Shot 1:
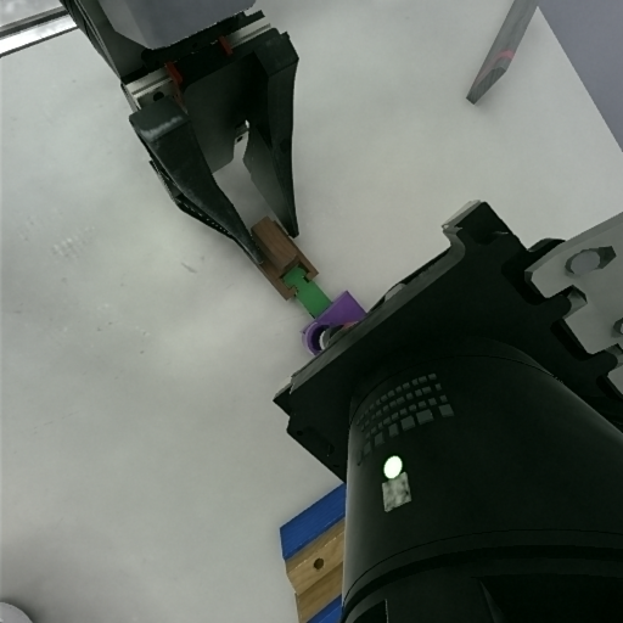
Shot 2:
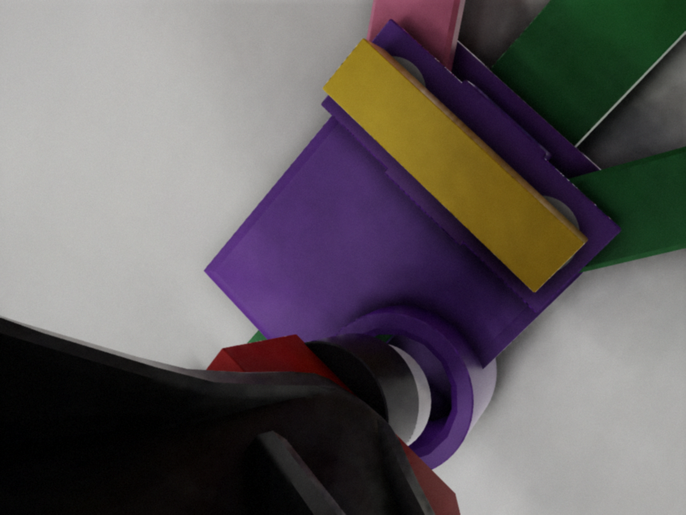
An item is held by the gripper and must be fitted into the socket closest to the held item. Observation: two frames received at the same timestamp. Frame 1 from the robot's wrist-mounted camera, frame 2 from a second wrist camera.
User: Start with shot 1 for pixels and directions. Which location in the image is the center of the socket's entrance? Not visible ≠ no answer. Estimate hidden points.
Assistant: [325, 339]

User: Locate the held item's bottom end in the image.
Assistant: [330, 341]

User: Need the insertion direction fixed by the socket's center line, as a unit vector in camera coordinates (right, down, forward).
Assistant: [-0.22, 0.06, 0.97]

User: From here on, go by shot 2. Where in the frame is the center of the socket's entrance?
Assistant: [390, 395]

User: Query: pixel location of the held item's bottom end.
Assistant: [382, 396]

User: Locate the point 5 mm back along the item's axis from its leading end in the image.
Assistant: [372, 400]

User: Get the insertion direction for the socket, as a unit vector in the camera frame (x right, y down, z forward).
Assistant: [0.35, -0.08, 0.93]

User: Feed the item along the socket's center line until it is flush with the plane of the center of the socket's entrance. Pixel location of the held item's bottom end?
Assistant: [395, 385]

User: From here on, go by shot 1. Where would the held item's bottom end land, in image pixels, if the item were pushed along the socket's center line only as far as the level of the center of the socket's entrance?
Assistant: [327, 340]

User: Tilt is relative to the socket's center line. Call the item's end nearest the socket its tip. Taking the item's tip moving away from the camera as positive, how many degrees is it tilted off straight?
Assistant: -4°

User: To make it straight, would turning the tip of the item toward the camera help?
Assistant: No

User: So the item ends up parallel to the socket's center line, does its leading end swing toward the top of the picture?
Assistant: yes

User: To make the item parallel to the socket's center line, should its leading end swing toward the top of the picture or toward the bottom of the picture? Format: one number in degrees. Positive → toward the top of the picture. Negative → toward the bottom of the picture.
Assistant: +4

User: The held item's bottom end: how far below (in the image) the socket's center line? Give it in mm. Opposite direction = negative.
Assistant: +0.7

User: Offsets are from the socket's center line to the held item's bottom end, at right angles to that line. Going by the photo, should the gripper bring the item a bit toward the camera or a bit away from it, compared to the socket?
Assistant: A bit toward the camera, 2.3 mm.
